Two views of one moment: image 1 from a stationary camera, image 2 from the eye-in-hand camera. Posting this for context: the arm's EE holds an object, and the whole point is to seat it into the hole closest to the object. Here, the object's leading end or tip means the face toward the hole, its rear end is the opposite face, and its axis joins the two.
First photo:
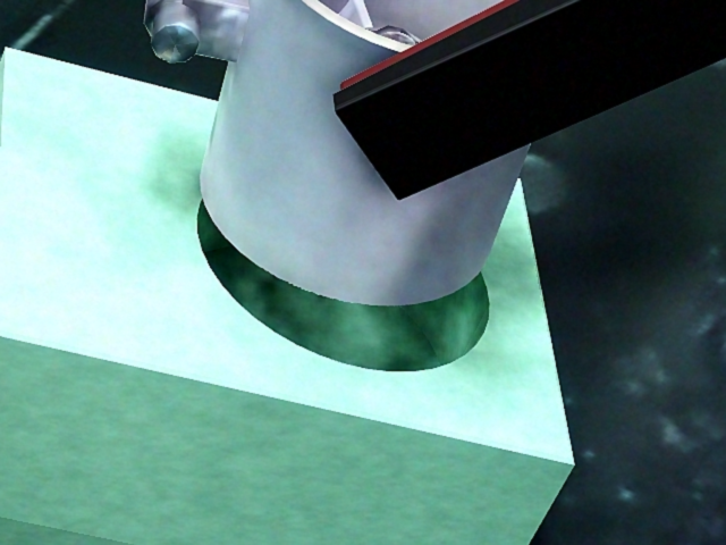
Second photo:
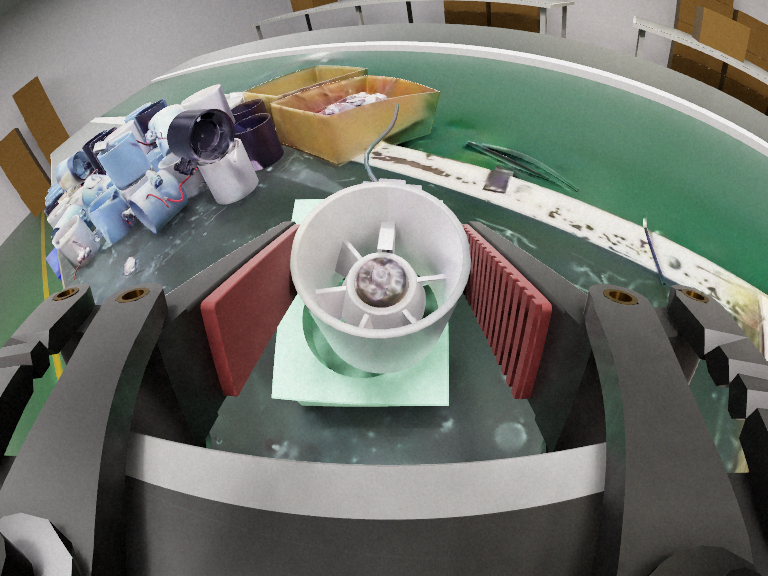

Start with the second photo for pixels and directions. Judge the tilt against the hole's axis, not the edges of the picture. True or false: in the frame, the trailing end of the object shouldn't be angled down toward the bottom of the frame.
False
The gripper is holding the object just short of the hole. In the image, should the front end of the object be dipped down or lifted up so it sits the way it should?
up
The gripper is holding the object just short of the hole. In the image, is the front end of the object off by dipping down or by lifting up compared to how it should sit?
down
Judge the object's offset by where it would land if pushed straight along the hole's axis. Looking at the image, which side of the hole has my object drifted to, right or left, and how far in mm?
Right, 10 mm
